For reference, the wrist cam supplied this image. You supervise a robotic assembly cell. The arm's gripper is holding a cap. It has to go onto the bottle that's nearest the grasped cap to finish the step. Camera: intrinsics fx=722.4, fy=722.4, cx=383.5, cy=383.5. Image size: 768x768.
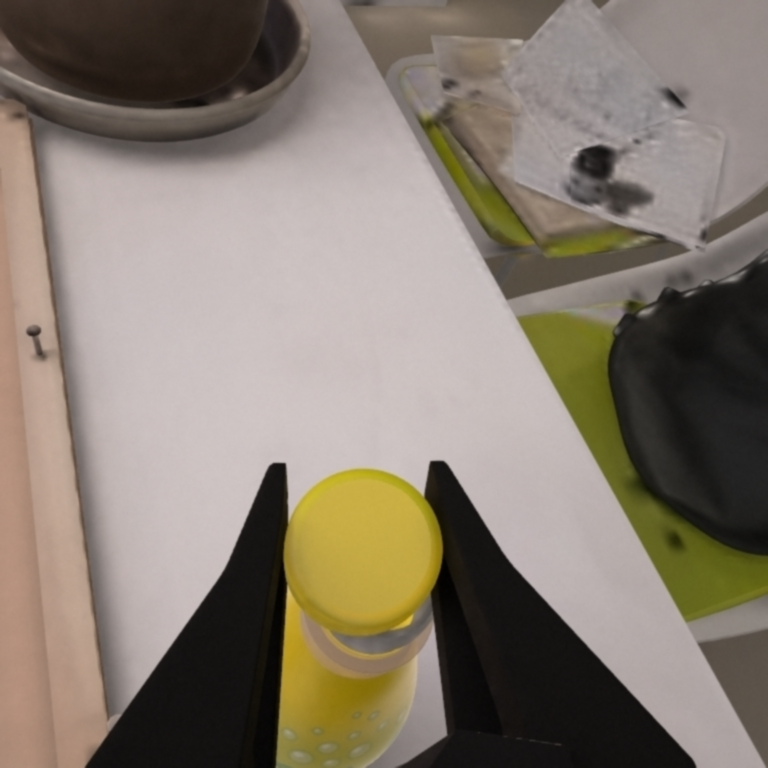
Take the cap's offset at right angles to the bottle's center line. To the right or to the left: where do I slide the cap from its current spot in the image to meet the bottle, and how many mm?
To the right, 8 mm

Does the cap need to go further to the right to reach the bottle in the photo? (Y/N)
Y

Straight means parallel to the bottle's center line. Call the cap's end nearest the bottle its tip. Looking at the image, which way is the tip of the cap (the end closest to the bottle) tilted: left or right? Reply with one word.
right

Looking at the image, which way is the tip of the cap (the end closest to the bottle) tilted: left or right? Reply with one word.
right

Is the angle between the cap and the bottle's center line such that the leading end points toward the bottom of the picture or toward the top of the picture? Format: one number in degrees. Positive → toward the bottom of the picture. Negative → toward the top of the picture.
-14

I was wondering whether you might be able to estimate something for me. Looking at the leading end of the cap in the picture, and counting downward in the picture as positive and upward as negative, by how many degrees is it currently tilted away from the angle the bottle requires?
-14°

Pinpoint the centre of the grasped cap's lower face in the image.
x=359, y=556

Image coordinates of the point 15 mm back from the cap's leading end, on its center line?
x=364, y=546

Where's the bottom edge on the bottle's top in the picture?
x=385, y=639

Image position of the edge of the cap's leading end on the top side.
x=361, y=483

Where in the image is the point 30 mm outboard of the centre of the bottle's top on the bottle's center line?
x=422, y=528

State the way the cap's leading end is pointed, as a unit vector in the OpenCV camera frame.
[-0.09, 0.35, 0.93]

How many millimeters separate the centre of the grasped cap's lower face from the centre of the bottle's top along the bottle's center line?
12 mm

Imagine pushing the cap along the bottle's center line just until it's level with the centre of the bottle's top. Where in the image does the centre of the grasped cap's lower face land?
x=348, y=576
